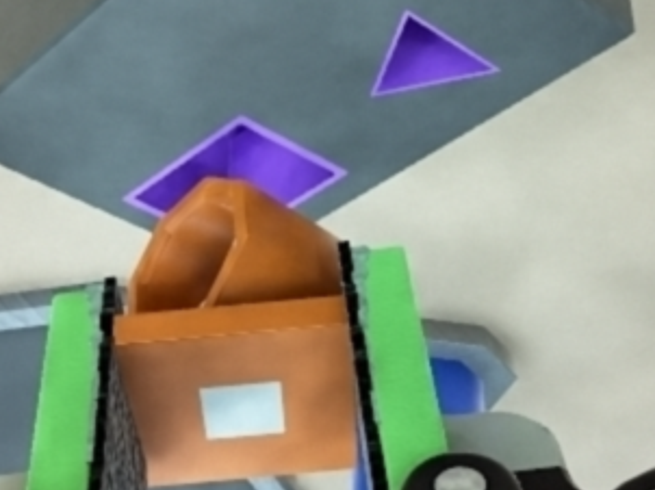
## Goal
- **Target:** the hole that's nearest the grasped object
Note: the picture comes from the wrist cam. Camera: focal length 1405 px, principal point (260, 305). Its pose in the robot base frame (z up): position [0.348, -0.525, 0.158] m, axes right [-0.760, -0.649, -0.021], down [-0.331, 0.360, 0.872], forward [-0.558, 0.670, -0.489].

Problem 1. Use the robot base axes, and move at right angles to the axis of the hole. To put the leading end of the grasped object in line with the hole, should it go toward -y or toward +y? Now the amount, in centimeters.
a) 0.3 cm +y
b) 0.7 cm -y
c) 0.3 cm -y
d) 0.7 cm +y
d
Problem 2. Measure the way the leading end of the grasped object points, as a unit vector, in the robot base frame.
[-0.11, 0.24, -0.96]
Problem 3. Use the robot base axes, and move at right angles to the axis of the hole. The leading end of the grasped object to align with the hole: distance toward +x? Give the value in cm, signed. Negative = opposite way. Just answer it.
-0.5
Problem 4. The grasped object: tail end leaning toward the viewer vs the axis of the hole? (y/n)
Yes
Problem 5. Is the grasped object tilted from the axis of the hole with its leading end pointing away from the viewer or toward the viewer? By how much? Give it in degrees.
Away, 15 deg
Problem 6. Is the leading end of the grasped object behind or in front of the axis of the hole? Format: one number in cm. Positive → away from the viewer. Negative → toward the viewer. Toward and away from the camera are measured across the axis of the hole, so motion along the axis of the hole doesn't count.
-0.9
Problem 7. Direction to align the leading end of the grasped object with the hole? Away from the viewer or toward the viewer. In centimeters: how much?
Away, 0.9 cm
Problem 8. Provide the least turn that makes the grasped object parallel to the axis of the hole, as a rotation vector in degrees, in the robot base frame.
[-14, -6, 0]
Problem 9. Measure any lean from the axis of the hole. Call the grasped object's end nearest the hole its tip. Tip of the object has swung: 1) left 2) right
1
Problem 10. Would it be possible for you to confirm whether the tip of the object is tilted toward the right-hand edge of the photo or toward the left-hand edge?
It is tilted toward the left-hand edge.
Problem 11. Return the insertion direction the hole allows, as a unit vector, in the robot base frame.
[0.00, 0.00, -1.00]
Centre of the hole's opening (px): (233, 186)
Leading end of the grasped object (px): (231, 227)
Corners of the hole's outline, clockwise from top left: (133, 198), (240, 123), (336, 174), (227, 241)
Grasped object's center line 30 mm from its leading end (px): (241, 389)
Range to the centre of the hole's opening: 21.3 cm
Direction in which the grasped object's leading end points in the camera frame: [-0.06, -0.72, 0.69]
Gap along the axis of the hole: 1.3 cm
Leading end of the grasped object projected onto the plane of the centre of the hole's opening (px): (234, 152)
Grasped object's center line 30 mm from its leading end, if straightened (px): (224, 422)
